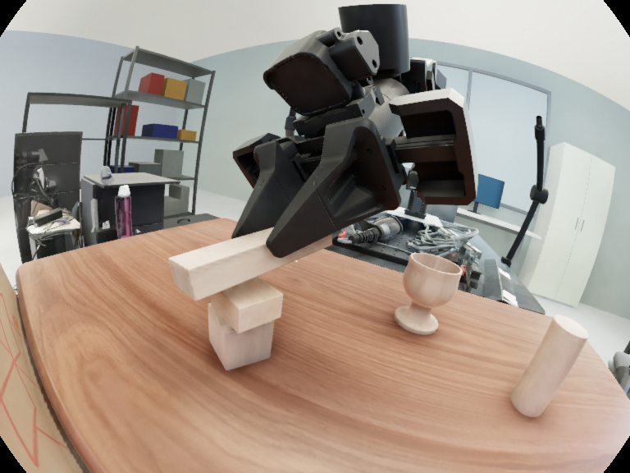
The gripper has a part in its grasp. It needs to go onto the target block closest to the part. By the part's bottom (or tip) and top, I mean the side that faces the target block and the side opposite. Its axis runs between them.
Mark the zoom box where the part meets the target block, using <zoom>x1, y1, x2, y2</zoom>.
<zoom>140, 190, 350, 400</zoom>
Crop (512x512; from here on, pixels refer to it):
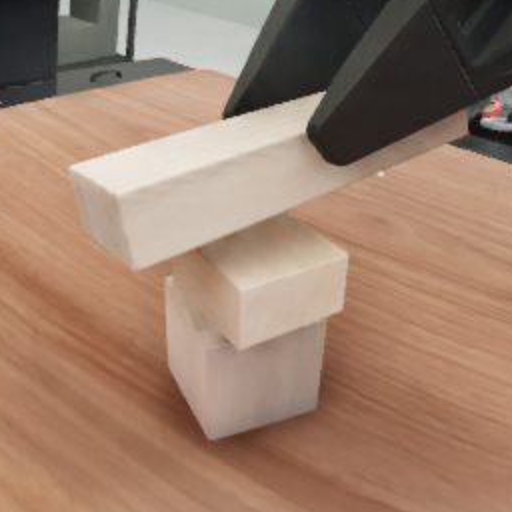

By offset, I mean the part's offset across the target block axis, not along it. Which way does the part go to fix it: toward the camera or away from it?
Toward the camera, 7.4 mm.

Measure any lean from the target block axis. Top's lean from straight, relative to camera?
6° away from the camera.

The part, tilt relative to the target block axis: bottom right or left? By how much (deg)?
15° right

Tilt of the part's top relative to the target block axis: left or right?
left

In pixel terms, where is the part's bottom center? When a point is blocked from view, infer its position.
(292, 181)

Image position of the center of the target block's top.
(258, 239)

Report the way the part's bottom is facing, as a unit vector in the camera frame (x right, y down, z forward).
[0.10, 0.97, 0.23]

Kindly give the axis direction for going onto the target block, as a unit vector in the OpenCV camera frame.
[-0.17, 0.95, 0.27]

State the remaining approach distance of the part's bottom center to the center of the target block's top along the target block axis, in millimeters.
11.4 mm

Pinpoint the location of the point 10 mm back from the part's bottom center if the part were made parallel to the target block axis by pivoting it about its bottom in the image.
(297, 138)

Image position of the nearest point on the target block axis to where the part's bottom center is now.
(262, 192)

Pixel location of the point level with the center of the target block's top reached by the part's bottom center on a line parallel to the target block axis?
(288, 226)
